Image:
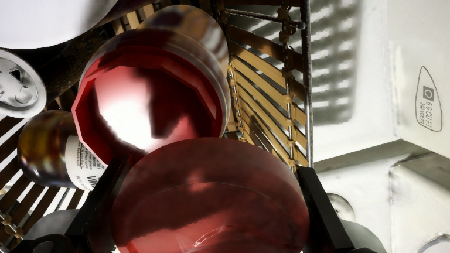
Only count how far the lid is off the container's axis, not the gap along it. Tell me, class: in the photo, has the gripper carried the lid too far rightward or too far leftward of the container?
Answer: It has carried it too far rightward.
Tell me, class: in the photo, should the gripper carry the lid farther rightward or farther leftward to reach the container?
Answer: It should carry it farther leftward.
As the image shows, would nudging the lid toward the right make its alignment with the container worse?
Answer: Yes
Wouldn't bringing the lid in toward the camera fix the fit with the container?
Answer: Yes
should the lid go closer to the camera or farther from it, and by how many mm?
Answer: closer to the camera, 9.2 mm
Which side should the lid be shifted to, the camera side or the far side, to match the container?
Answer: The camera side, 9.2 mm.
